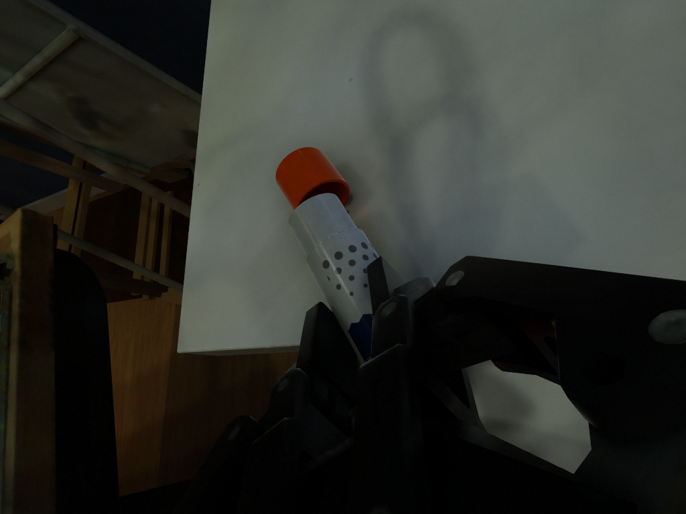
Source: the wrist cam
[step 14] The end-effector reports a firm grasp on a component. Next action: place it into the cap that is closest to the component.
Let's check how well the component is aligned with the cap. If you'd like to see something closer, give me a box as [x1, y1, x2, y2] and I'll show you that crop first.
[180, 160, 400, 380]
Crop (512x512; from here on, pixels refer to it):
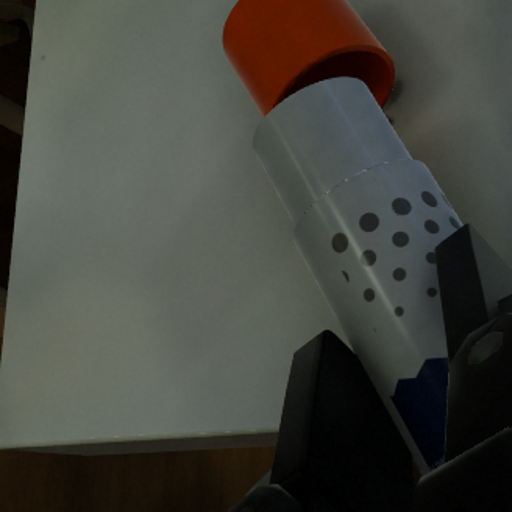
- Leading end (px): (311, 120)
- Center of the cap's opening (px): (335, 100)
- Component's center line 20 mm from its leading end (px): (363, 209)
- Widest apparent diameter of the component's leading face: 130 px
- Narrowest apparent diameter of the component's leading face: 60 px
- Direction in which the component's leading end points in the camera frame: [-0.47, -0.81, 0.34]
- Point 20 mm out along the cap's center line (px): (385, 173)
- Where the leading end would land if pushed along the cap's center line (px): (292, 91)
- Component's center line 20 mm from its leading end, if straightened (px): (364, 199)
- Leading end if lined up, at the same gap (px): (353, 127)
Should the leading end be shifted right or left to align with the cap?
Right
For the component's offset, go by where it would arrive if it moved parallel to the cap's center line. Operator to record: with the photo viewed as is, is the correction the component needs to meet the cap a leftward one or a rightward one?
Rightward
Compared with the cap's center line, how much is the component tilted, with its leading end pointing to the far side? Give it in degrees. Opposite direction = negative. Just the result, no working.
-8.8
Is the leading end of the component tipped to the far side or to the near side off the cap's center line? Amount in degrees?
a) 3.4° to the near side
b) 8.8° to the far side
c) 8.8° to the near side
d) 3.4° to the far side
c
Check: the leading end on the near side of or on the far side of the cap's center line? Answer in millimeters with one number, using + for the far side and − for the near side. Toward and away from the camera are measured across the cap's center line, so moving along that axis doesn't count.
-9.6
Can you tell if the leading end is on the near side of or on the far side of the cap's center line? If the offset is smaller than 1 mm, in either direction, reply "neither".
Near side
